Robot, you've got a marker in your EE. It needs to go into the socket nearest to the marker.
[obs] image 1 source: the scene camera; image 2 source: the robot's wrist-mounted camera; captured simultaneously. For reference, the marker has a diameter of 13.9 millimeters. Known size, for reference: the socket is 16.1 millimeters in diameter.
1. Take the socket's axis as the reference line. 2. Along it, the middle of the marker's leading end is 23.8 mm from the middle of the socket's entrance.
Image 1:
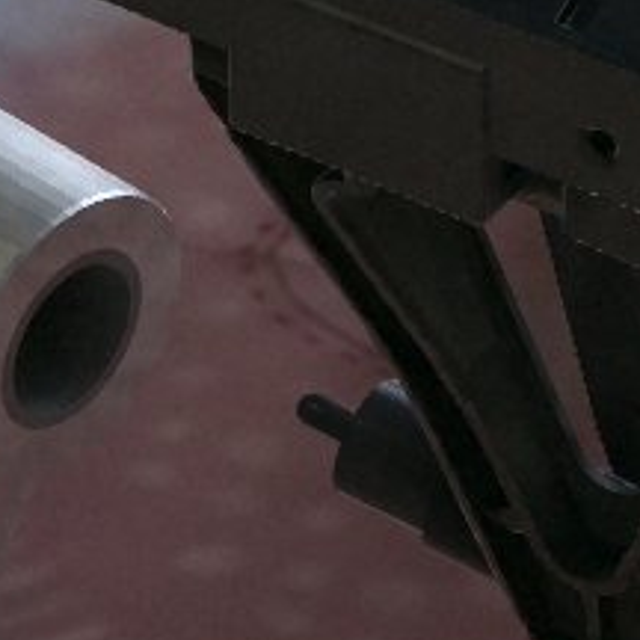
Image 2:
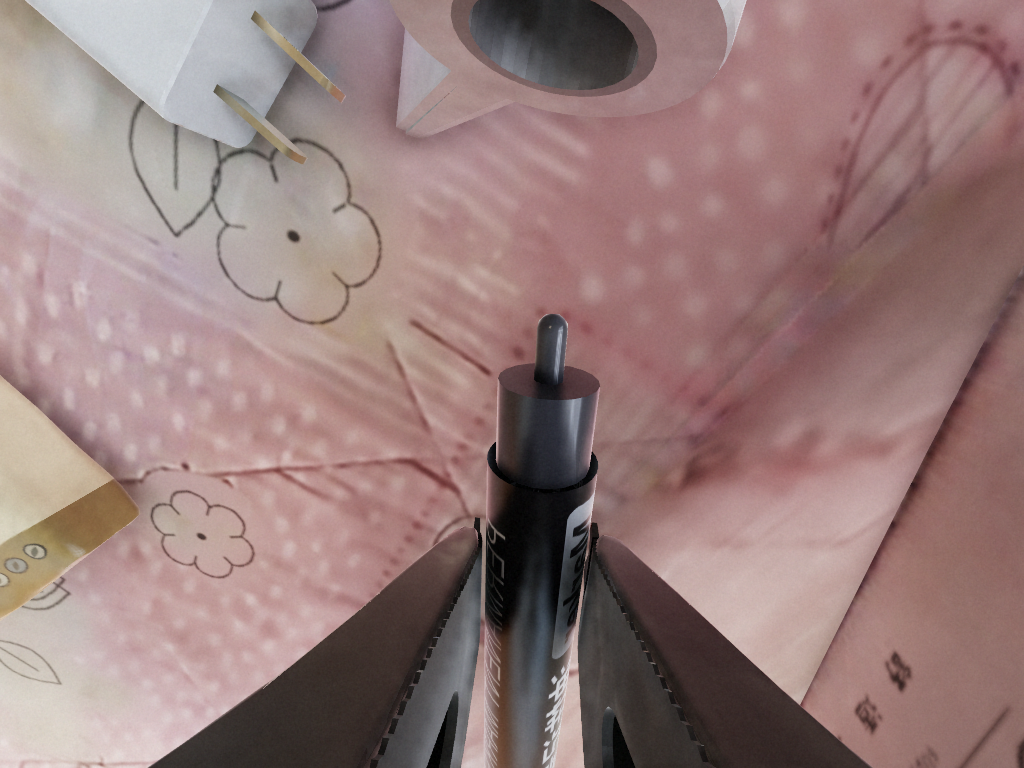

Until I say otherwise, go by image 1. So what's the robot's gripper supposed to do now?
Tilt the marker's tail end 4° down in the image and 9° toward the camera, pivoting on its leading end. Shift the marker 0.6 cm down in the image and 0.2 cm toward the camera. Then slide it straight in.
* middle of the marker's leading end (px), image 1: x=298, y=402
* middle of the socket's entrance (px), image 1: x=72, y=339
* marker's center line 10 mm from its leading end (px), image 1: x=388, y=447
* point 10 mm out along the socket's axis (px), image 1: x=148, y=386
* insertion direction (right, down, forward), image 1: [-0.76, -0.44, 0.49]
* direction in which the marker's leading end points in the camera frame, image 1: [-0.85, -0.41, 0.34]
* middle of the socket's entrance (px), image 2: x=552, y=48
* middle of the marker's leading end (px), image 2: x=553, y=313
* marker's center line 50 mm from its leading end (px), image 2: x=529, y=630
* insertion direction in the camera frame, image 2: [0.20, -0.93, -0.31]
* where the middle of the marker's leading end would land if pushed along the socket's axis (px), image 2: x=617, y=46
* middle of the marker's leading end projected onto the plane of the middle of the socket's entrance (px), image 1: x=113, y=291
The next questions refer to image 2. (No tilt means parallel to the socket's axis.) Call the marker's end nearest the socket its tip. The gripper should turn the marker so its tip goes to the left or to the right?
So the tip goes to the right.
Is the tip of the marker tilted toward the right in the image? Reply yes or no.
no
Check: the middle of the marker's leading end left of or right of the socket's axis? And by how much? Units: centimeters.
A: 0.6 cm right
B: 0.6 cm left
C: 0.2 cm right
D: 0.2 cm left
A
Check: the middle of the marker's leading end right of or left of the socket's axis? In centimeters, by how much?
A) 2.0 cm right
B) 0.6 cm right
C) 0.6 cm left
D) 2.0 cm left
B
